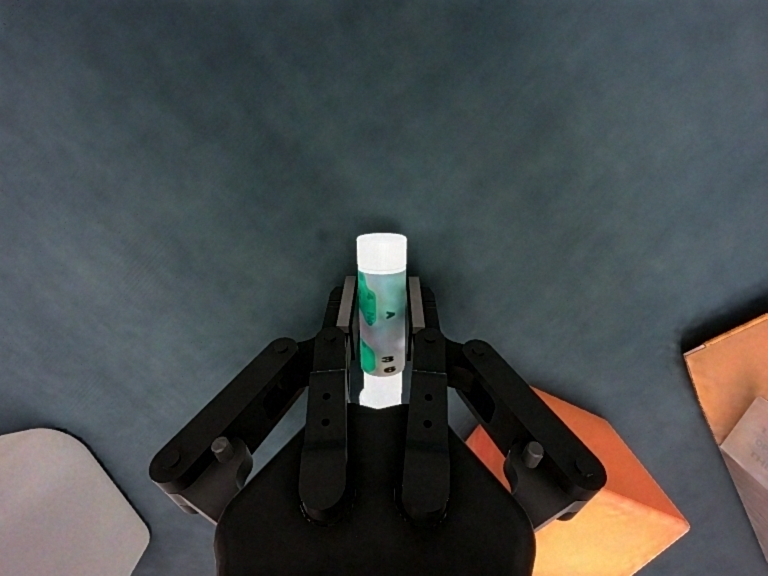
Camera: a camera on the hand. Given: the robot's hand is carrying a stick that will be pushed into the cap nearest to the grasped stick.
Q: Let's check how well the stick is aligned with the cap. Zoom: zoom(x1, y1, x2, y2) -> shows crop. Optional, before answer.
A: zoom(280, 220, 500, 440)
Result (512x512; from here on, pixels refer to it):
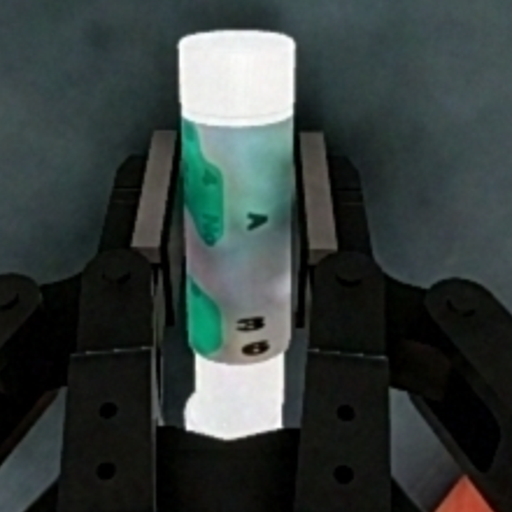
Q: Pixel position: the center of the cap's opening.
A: (233, 408)
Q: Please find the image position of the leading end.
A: (239, 399)
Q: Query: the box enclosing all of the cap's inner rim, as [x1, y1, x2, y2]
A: [191, 382, 274, 437]
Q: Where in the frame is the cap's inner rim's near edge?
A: (234, 438)
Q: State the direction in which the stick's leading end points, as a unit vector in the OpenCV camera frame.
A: [0.01, 0.95, 0.31]
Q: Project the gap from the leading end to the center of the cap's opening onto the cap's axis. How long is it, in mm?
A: 6.5 mm
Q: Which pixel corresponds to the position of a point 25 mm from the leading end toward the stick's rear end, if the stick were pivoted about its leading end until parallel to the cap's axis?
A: (236, 308)
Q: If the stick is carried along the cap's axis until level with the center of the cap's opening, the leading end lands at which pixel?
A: (240, 421)
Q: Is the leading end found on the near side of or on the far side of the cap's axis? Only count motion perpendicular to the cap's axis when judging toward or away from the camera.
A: near side
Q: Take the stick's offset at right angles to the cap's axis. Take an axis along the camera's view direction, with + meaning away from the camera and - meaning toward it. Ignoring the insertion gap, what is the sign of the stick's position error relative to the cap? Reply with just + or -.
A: -
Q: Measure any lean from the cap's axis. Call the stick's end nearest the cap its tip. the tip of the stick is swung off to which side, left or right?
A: left
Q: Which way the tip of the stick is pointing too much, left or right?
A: It points too much to the left.
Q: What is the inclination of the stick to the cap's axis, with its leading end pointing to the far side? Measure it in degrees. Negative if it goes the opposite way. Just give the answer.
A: -4
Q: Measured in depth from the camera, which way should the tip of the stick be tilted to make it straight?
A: Away from the camera
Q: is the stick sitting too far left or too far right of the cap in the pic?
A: too far right
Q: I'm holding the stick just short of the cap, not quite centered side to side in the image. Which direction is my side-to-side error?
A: Rightward.
